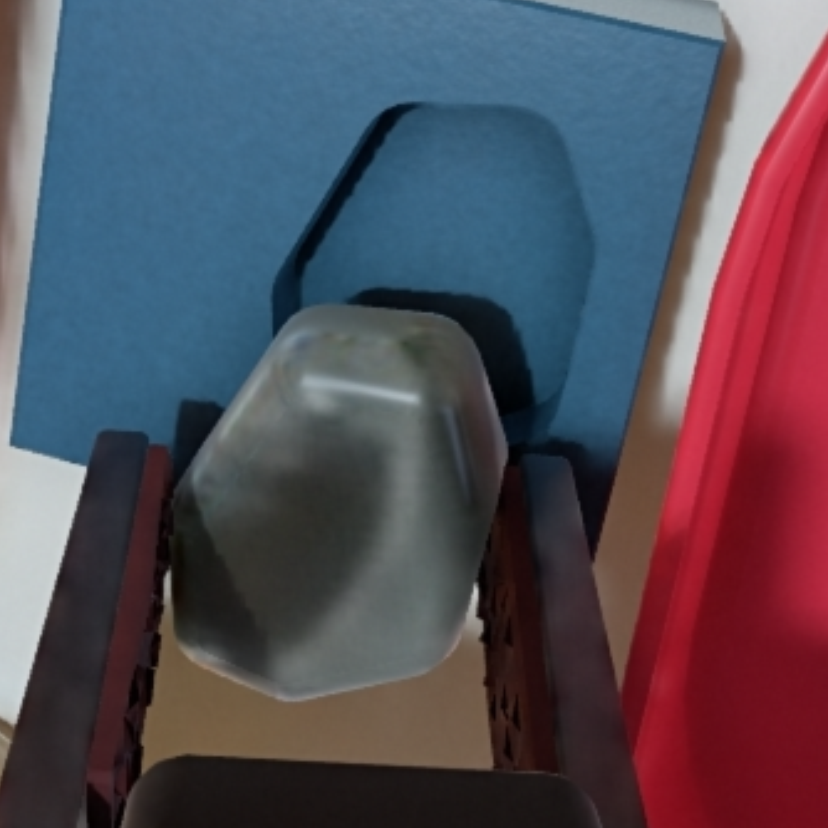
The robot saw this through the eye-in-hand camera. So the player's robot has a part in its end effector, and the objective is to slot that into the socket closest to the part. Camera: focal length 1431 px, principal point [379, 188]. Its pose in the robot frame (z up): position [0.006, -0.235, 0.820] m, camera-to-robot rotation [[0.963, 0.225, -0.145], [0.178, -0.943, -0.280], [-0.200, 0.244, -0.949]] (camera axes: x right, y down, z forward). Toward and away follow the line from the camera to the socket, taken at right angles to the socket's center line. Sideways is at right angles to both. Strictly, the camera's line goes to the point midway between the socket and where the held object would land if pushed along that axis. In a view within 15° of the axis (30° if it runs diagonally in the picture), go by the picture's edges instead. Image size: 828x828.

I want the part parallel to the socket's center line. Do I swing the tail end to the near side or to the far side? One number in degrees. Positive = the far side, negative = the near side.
-4
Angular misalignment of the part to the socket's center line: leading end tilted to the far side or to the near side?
Near side
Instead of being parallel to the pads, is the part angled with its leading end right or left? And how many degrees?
Right, 13 degrees
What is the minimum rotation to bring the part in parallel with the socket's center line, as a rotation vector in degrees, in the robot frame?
[-5, -1, 0]
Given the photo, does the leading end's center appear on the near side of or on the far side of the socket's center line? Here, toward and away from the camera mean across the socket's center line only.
Far side
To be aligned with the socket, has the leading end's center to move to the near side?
Yes
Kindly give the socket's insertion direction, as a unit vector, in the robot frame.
[0.00, 0.00, -1.00]
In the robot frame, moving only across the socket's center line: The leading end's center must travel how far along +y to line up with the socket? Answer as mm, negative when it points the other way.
20.0
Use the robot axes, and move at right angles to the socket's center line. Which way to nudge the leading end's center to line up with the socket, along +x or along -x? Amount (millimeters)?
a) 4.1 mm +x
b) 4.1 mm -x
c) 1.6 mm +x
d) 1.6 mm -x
a
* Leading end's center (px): [349, 460]
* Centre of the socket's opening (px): [425, 293]
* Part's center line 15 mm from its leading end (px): [317, 533]
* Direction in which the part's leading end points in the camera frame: [0.20, -0.33, 0.92]
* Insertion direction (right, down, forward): [0.20, -0.24, 0.95]
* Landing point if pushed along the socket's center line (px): [358, 443]
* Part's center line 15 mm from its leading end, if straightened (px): [317, 522]
